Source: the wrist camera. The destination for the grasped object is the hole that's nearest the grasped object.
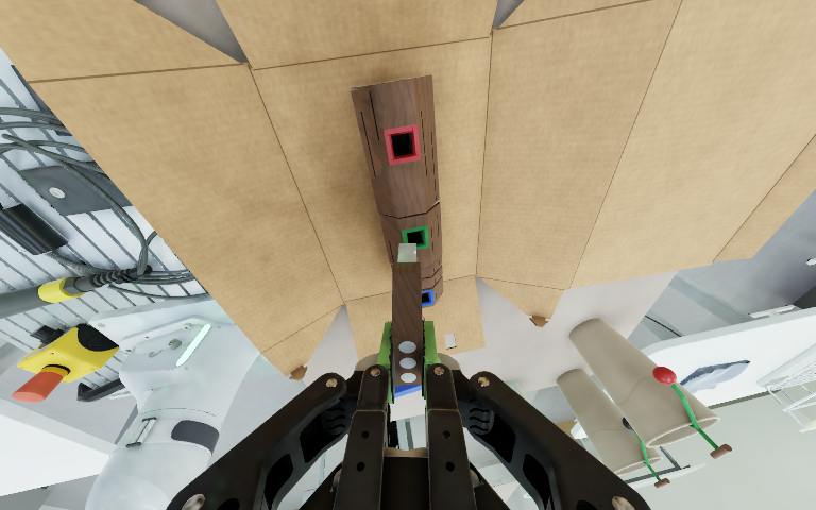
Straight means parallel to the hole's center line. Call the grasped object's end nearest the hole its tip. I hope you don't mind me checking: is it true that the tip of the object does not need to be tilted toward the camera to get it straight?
No
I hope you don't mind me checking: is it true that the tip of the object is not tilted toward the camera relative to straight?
Yes
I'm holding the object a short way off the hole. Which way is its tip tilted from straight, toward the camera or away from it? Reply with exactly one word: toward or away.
away
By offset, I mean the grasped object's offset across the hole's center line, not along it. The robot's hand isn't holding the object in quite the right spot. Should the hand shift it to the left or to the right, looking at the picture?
It should shift it to the right.
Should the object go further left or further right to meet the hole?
right
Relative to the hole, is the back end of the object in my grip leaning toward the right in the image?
No
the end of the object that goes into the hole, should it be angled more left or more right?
left
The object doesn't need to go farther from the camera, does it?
Yes, it does.
